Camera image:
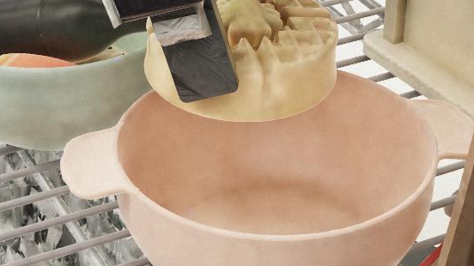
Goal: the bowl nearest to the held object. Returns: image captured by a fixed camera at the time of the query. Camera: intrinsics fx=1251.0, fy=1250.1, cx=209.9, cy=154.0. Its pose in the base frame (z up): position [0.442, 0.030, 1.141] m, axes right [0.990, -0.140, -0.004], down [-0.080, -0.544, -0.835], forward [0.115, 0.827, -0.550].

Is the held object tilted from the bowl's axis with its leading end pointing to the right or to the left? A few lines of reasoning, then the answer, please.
Leading end at [240, 73]
20 mm back along its center line: [242, 27]
If it were straight, that would be at [240, 26]
The difference has a component of 1.9 px to the right
At about 2.7 px/mm, that's 1.9 / 2.7 = 0.7 mm
Its tail end leans asin(0.7 / 20) = 2° that way, so its leading end points to the left
Answer: Left

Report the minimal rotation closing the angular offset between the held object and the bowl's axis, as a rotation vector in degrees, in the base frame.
[-1, -2, 0]

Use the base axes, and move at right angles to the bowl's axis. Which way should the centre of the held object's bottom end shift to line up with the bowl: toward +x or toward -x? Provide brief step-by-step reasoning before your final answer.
Move to the right ≈ 13.2 mm, along [0.98, -0.18, 0.00]
Move away from the viewer ≈ -28.1 mm, along [0.18, 0.98, 0.00]
x: 13.2 × 0.98 + -28.1 × 0.18 = 7.9 mm
Answer: +x

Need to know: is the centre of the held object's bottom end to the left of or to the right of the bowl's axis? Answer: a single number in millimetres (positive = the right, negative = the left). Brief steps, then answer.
Leading end at [240, 73], bowl at [274, 140]
Gap along the axis ≈ 11.5 mm
Pushed straight in, it lands at [239, 99]
Its miss has a component of 35.2 px to the left
Scale that way ≈ 2.67 px/mm
Offset = 35.2 / 2.67 = 13.2 mm
Answer: -13.2

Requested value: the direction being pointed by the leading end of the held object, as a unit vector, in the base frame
[-0.03, 0.01, -1.00]

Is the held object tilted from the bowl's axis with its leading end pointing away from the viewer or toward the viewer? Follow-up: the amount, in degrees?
0°

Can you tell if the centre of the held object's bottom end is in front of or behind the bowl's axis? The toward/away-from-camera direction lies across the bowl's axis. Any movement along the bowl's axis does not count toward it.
Behind

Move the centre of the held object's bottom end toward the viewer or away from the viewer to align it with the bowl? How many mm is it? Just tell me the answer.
Toward, 28.1 mm
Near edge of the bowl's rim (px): [274, 234]
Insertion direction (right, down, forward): [0.00, 0.84, 0.55]
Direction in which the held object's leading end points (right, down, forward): [-0.03, 0.83, 0.55]
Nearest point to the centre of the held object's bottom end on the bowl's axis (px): [275, 113]
